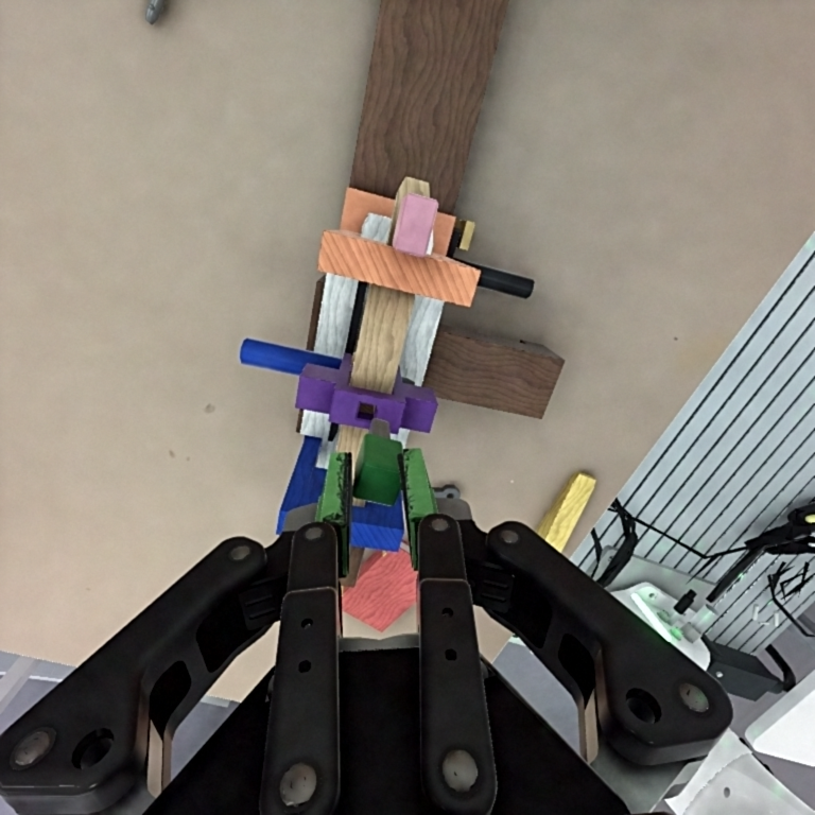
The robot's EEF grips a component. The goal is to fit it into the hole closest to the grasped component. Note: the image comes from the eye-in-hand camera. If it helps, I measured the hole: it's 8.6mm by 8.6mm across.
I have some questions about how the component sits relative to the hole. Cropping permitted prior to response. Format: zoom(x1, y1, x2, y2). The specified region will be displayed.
zoom(330, 380, 440, 490)
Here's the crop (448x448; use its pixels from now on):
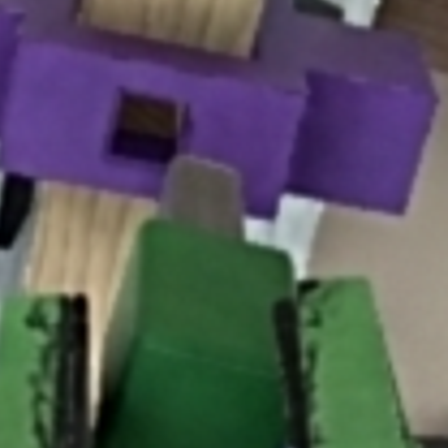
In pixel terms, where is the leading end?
(197, 178)
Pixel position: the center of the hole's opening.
(149, 132)
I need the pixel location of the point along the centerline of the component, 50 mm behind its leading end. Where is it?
(200, 419)
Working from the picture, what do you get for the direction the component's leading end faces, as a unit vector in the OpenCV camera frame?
[-0.07, -0.38, 0.92]
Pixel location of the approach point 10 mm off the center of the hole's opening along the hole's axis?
(147, 166)
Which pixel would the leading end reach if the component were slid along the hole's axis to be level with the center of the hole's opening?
(197, 120)
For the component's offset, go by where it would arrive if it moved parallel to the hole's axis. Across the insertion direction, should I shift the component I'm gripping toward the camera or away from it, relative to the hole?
I should shift it away from the camera.
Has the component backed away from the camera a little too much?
No
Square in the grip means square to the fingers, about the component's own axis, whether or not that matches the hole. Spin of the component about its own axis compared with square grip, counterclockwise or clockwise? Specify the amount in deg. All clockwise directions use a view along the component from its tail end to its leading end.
Clockwise, 17°
